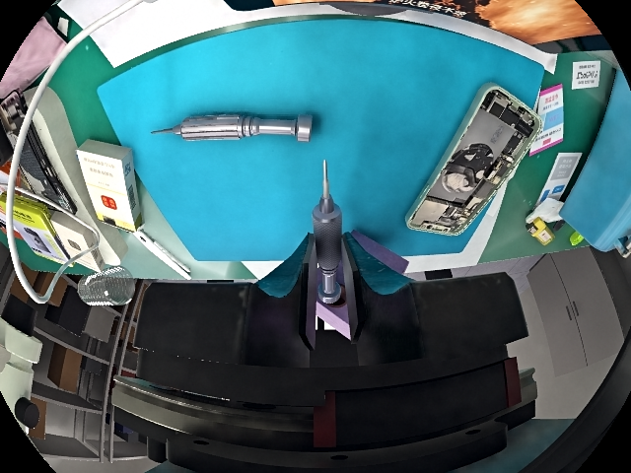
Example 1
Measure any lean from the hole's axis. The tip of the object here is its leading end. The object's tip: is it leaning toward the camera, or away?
toward

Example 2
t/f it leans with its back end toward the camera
false

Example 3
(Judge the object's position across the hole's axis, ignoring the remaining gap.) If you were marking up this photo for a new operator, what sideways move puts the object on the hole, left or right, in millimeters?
Right, 5.6 mm

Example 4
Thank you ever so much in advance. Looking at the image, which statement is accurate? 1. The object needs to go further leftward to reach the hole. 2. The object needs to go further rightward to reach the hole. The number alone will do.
2

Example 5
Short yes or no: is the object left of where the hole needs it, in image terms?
Yes
